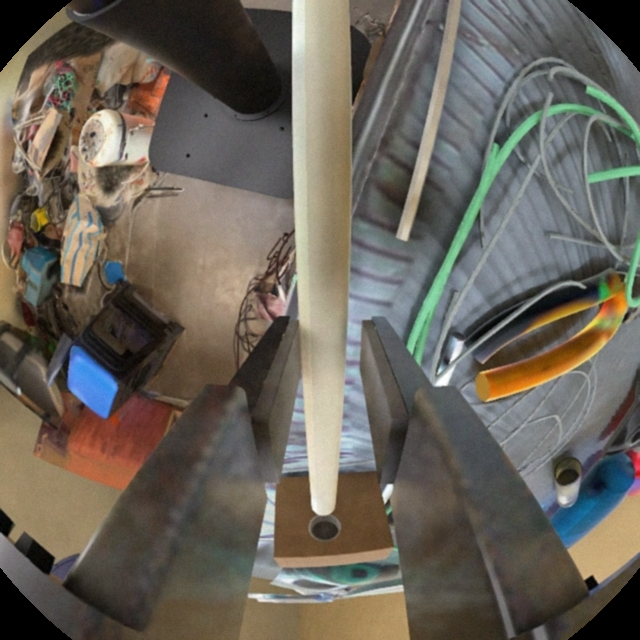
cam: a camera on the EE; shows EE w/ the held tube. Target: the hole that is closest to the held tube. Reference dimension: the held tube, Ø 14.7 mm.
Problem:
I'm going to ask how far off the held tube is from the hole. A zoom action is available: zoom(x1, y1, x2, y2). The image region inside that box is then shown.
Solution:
zoom(270, 450, 380, 560)
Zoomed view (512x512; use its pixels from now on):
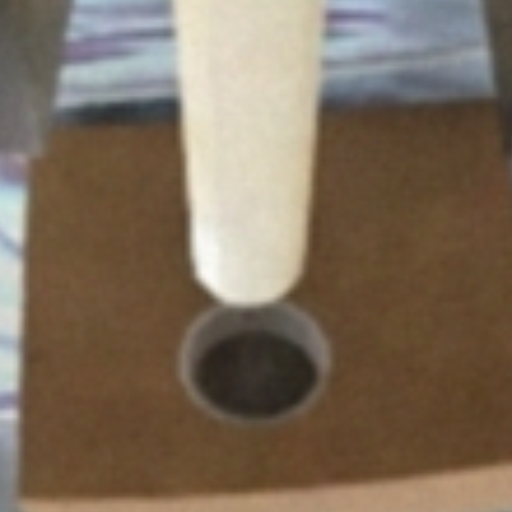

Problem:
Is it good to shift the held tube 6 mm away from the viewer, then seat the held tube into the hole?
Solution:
Not yet. That move goes the wrong way. Shift the held tube 6 mm toward the viewer. Then push it straight in.
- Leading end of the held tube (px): [248, 260]
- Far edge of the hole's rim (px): [252, 301]
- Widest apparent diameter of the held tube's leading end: 110 px
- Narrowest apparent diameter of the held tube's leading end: 92 px
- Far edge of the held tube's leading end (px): [247, 213]
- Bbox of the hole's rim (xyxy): [186, 302, 322, 419]
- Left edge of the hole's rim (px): [185, 361]
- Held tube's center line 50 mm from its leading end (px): [249, 85]
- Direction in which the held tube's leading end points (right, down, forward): [0.01, 0.88, 0.48]
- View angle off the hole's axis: 20 degrees
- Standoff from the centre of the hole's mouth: 27 mm
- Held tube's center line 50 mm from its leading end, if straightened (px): [241, 74]
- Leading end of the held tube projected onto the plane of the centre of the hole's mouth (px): [251, 327]
